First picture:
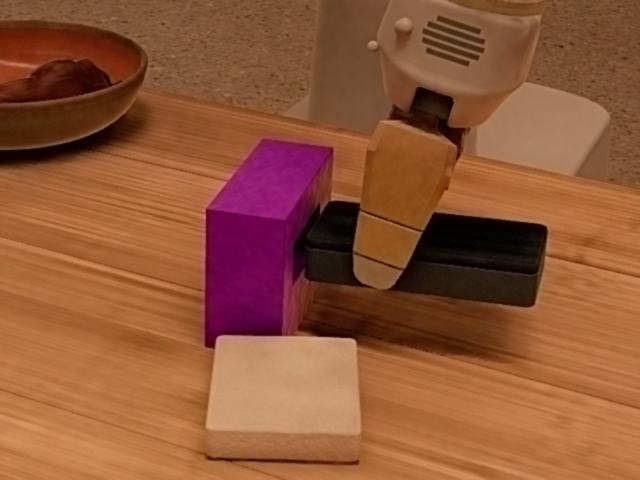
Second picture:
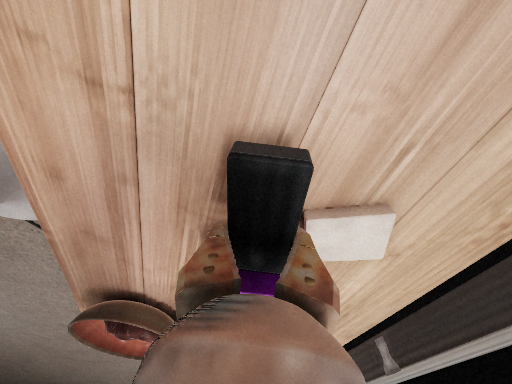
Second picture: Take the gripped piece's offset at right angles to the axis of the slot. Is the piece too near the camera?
Yes
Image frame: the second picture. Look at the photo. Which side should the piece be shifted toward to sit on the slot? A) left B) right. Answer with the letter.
B
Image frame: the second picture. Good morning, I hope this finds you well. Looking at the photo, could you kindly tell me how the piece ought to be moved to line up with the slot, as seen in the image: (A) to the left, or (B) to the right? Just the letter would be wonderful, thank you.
B
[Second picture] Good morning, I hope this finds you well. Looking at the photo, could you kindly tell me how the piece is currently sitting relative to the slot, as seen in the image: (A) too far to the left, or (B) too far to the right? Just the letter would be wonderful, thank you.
A
